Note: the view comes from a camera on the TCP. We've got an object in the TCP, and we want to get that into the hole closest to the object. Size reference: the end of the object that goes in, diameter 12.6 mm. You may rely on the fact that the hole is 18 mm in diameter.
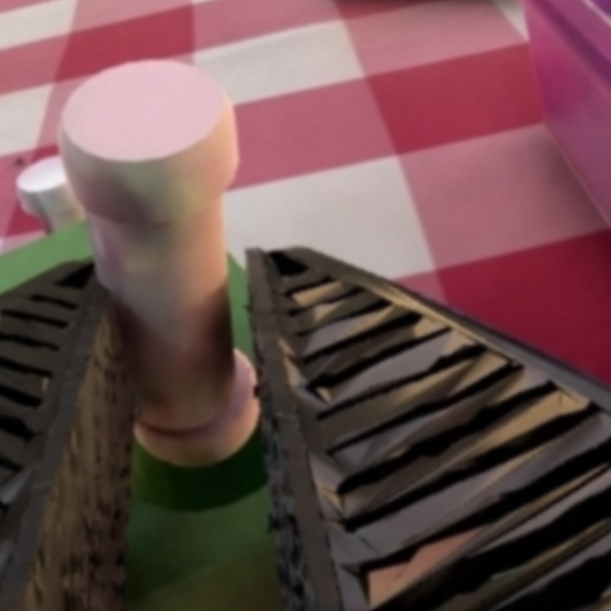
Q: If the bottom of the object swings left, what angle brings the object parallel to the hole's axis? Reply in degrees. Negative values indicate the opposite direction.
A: -6
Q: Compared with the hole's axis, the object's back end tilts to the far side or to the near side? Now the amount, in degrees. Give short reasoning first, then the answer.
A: If it were straight, the object would be seen about 49° from end-on
It's seen about 34° from end-on
Its back end leans 49 - 34 = 15° to the near side, so its bottom points to the far side
Answer: 15 deg to the near side
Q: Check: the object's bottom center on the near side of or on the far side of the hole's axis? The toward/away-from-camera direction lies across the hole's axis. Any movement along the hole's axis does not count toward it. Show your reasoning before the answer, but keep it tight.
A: Bottom at [195, 419], hole at [207, 442]
Gap along the axis ≈ 2.0 mm
Pushed straight in, it lands at [200, 433]
Its miss has a component of 11.5 px to the far side
Scale that way ≈ 6.78 px/mm
Offset = 11.5 / 6.78 = 1.7 mm
Answer: Far side
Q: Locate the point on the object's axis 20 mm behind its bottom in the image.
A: [174, 287]
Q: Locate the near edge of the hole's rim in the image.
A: [230, 505]
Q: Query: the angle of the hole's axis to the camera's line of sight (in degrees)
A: 47
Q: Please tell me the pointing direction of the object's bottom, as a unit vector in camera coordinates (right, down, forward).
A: [0.06, 0.76, 0.64]
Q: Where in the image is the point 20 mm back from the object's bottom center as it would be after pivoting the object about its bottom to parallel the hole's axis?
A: [138, 255]
